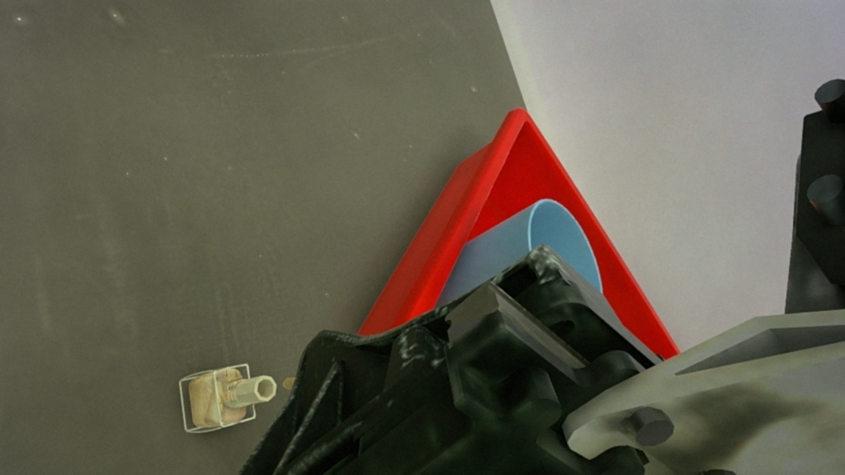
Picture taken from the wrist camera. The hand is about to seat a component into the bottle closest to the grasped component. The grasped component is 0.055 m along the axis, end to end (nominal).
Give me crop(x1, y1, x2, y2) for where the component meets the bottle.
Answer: crop(230, 350, 330, 450)
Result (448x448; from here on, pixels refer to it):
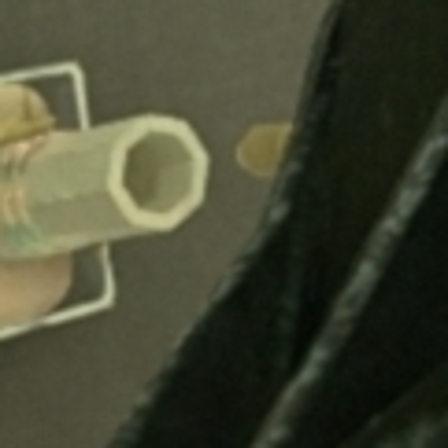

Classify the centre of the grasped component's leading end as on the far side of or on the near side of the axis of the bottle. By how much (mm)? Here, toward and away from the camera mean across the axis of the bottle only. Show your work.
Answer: Leading end at [246, 154], bottle at [158, 172]
Gap along the axis ≈ 18.4 mm
Pushed straight in, it lands at [140, 176]
Its miss has a component of 18.6 px to the near side
Scale that way ≈ 9.25 px/mm
Offset = 18.6 / 9.25 = 2.0 mm
Final answer: 2.0 mm to the near side

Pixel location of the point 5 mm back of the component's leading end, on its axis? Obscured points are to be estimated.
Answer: [271, 149]

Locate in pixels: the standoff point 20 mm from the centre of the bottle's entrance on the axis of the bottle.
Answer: [274, 148]

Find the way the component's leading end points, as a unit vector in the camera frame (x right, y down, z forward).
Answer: [-0.65, 0.30, 0.70]

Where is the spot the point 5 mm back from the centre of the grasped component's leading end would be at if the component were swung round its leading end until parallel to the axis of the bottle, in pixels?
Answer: [277, 148]
